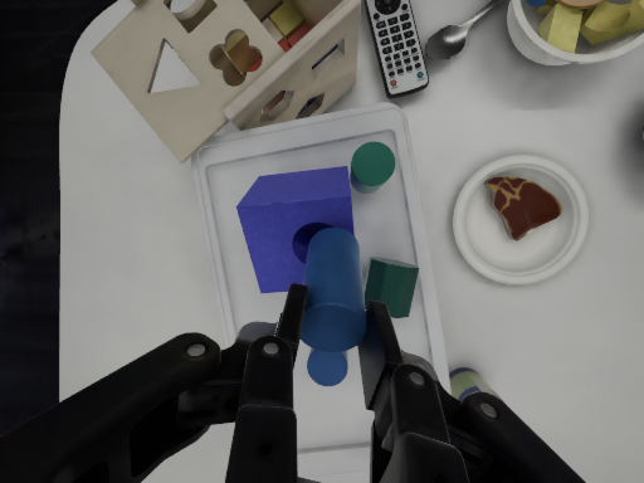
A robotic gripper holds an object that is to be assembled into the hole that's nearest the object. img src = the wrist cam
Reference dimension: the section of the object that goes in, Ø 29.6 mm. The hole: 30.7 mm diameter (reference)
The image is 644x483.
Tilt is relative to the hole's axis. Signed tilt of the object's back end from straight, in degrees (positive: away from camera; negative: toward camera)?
+3°

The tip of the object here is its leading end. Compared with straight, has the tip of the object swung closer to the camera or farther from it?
closer

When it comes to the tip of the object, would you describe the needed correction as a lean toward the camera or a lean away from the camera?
Away

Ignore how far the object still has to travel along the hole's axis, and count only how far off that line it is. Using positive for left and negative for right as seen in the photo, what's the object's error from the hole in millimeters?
-9.4 mm

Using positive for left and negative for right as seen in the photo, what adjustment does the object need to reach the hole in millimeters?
+9.4 mm
